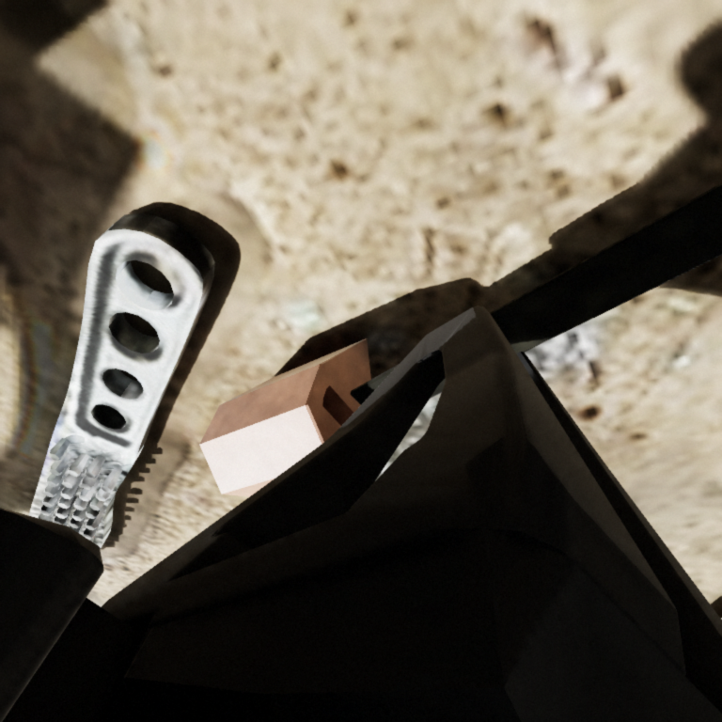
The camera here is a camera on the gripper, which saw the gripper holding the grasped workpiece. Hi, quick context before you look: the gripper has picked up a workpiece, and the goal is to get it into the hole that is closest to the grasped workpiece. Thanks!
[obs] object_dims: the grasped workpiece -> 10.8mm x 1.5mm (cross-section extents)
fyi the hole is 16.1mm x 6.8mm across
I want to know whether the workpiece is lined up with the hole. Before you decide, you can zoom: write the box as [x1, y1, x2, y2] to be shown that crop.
[310, 350, 440, 480]
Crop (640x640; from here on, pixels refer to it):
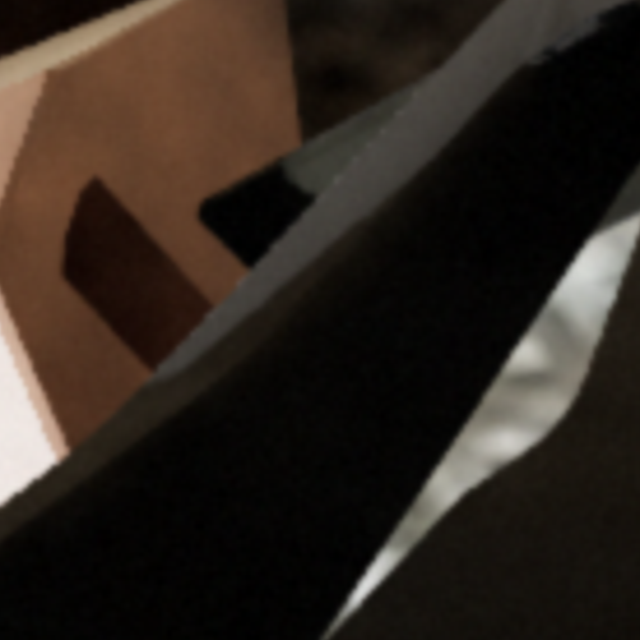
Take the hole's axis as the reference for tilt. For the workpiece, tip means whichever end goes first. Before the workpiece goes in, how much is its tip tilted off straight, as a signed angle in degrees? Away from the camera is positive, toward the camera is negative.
+7°
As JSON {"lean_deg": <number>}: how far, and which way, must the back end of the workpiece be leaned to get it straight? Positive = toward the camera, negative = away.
{"lean_deg": -7}
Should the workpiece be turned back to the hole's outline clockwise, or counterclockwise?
counterclockwise
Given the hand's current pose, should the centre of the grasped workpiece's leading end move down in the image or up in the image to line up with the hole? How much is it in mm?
0.3 mm down
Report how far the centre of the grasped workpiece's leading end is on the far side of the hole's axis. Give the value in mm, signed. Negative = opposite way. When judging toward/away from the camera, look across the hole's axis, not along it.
2.0
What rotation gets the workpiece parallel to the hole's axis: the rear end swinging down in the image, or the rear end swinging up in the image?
down
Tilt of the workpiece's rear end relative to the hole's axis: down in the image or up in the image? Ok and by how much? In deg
7 degrees up
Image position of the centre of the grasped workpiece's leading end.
[269, 283]
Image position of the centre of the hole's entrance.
[170, 324]
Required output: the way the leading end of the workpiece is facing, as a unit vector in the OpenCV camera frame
[-0.70, 0.42, 0.58]
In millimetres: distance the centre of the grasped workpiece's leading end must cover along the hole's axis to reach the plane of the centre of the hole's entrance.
4.8 mm
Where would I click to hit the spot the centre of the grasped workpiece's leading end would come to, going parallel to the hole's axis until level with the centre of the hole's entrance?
[189, 310]
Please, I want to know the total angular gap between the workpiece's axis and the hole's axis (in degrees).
10
